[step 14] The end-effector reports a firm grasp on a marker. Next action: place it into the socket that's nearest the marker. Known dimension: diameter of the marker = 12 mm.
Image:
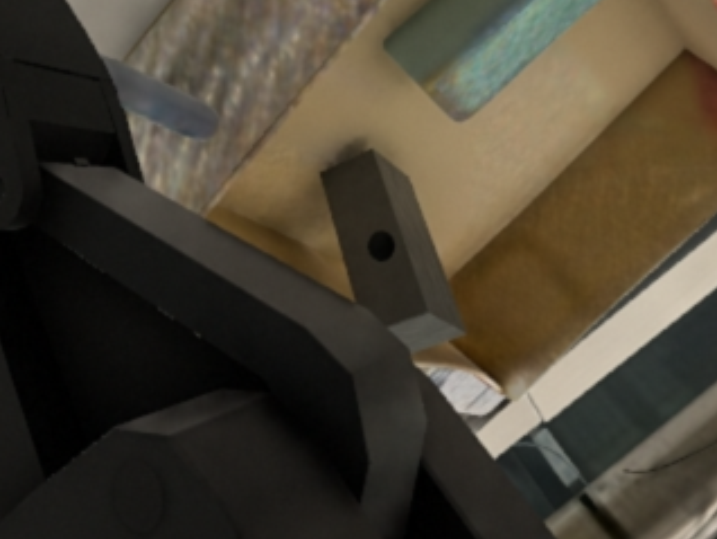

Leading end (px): (208, 125)
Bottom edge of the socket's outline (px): (383, 261)
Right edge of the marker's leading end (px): (221, 120)
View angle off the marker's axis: 46.5°
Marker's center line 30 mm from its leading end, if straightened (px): (149, 87)
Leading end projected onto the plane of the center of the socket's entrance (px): (397, 246)

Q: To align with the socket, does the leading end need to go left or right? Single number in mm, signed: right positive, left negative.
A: -7.2

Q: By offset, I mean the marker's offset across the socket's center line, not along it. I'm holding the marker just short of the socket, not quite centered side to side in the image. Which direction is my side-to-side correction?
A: Leftward.

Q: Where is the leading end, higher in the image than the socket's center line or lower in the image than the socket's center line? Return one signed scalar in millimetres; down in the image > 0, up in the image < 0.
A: 1.7

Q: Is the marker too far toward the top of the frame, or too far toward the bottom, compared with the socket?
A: Too far toward the bottom

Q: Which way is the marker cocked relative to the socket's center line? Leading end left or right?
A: Right

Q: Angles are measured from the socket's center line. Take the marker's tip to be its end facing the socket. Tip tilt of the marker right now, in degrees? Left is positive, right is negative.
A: -6.6°

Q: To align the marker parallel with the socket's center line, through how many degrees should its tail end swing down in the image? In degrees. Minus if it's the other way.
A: -1.8
